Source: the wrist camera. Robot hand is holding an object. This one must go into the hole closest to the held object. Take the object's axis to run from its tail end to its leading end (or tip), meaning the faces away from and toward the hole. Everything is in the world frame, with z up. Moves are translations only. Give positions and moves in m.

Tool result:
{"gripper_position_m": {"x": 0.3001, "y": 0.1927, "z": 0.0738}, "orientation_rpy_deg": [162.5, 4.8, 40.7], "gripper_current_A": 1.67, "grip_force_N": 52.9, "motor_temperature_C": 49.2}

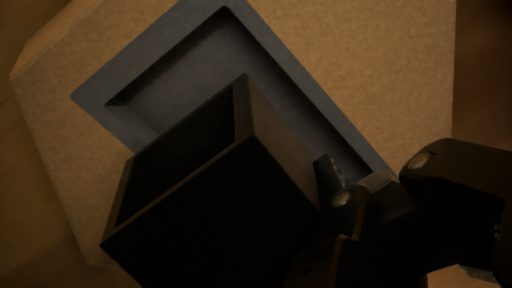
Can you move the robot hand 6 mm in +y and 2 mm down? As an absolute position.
{"x": 0.3001, "y": 0.1987, "z": 0.0718}

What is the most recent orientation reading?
[162.5, 4.8, 40.7]

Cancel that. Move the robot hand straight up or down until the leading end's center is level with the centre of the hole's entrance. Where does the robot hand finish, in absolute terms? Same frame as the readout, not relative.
{"x": 0.3001, "y": 0.1927, "z": 0.0538}
